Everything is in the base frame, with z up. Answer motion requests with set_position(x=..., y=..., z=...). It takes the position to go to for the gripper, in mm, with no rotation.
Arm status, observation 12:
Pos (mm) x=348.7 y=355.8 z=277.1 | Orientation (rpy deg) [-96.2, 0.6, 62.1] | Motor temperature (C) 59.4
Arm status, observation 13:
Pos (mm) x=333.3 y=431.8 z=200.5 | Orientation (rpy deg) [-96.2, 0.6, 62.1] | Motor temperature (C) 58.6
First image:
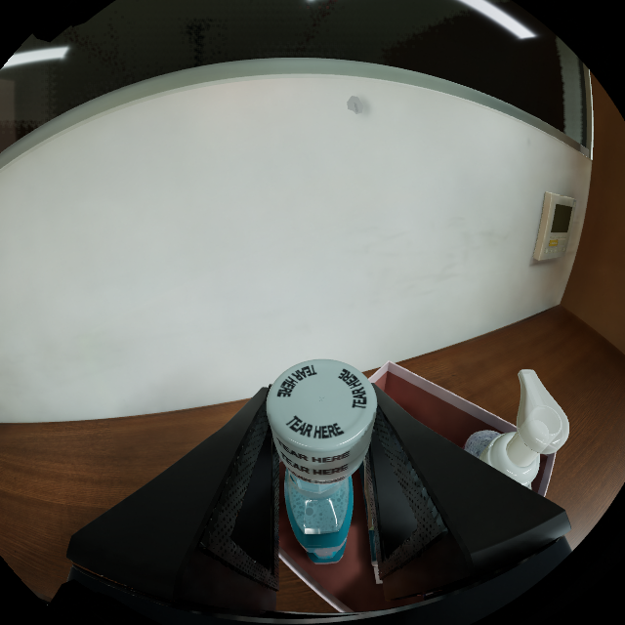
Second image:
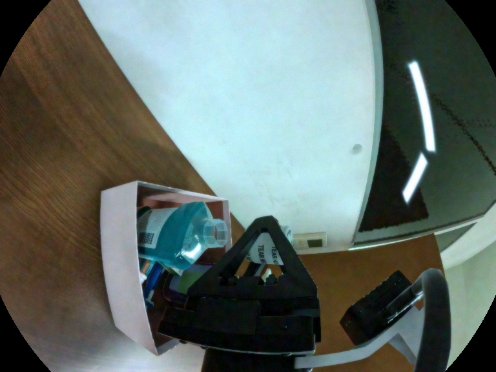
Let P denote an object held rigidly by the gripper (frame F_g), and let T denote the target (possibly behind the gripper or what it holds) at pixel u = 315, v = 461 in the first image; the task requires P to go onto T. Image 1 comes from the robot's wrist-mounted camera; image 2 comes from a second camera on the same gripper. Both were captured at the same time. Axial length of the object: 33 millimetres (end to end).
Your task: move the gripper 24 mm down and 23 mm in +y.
set_position(x=333.3, y=454.8, z=176.5)
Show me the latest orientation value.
[-96.2, 0.6, 62.1]
